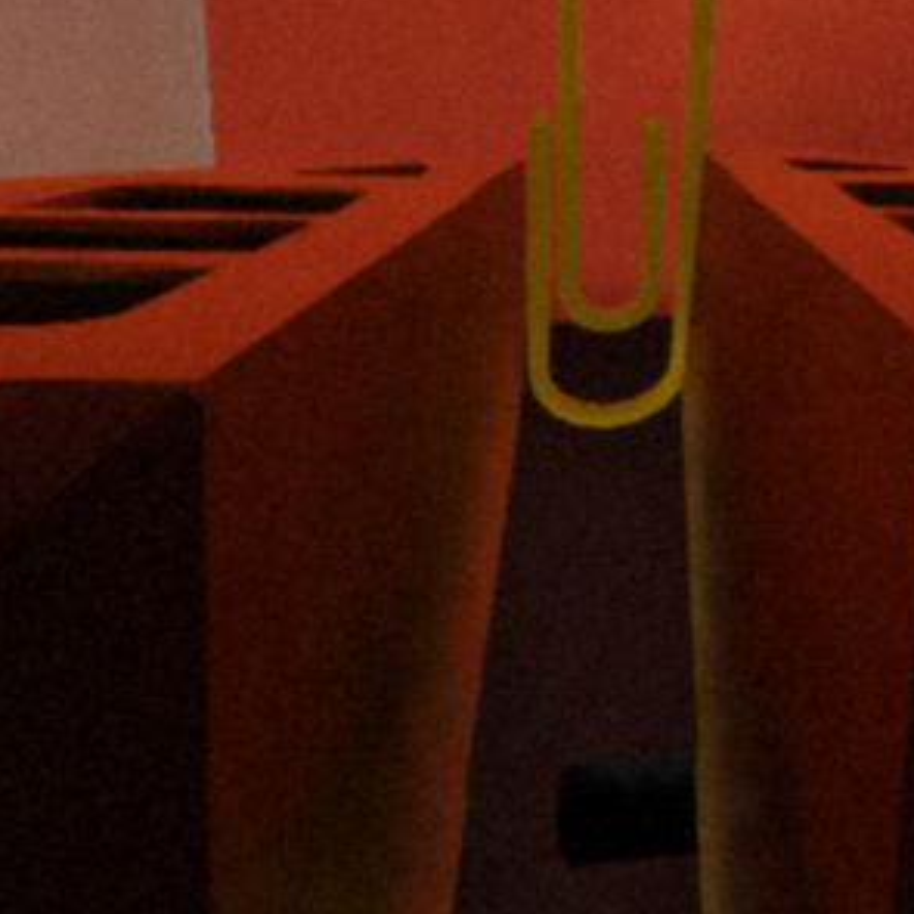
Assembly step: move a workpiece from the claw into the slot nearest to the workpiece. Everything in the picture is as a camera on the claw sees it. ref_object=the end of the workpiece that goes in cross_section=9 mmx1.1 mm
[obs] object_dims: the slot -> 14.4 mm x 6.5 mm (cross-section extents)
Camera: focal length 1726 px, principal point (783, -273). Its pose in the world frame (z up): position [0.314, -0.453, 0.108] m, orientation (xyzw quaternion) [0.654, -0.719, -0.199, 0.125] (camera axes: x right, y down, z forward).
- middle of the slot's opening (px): (666, 803)
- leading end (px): (608, 423)
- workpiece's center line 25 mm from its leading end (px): (617, 59)
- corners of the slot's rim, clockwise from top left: (552, 766), (768, 742), (783, 841), (556, 868)
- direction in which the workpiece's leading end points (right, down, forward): [-0.06, 0.90, 0.44]
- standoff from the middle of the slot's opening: 34 mm
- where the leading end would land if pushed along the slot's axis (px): (592, 797)
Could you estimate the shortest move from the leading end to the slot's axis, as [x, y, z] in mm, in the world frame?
[-0.9, -4.7, -0.2]
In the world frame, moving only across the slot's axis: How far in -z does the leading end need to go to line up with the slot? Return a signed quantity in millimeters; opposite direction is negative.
0
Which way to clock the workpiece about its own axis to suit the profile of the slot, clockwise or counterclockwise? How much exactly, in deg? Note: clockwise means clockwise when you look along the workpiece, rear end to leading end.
counterclockwise, 1°
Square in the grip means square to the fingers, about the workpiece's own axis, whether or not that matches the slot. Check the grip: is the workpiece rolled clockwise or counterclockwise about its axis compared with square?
counterclockwise
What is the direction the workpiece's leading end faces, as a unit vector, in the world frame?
[-0.98, 0.17, 0.02]
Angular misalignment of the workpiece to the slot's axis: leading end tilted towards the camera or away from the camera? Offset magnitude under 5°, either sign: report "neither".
neither
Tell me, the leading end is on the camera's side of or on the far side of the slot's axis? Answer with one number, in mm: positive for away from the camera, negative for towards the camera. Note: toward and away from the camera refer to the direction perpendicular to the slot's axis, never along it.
0
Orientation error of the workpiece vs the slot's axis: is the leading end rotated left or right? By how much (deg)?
right, 1°
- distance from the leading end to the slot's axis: 5 mm
